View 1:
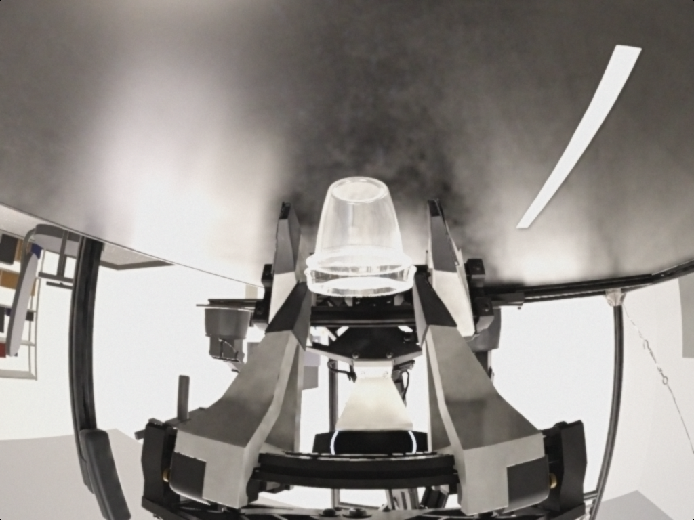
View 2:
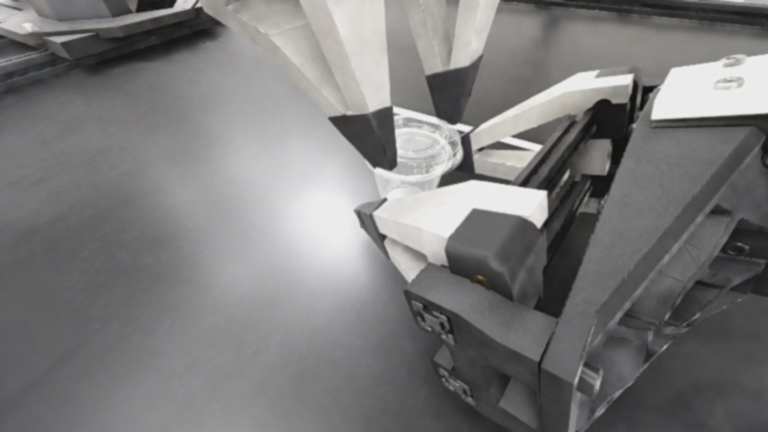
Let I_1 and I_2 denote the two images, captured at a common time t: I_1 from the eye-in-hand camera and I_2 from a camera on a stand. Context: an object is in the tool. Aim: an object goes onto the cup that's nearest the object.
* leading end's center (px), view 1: (360, 272)
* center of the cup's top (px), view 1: (358, 266)
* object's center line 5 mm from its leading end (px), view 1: (360, 284)
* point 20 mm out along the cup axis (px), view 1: (359, 313)
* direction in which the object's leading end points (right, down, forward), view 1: [-0.02, -0.97, 0.24]
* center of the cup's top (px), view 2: (408, 151)
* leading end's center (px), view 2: (413, 148)
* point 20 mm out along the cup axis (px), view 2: (410, 113)
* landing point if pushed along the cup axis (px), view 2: (412, 152)
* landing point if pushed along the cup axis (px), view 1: (360, 267)
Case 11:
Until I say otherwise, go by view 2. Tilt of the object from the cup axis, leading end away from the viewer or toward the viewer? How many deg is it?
1.3° toward
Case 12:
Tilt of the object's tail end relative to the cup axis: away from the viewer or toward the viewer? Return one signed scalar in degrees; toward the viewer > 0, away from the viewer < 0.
-1.3
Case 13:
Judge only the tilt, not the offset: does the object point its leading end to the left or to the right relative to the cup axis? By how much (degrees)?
0.3° left
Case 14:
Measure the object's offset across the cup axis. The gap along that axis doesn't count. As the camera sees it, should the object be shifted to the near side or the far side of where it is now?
the far side
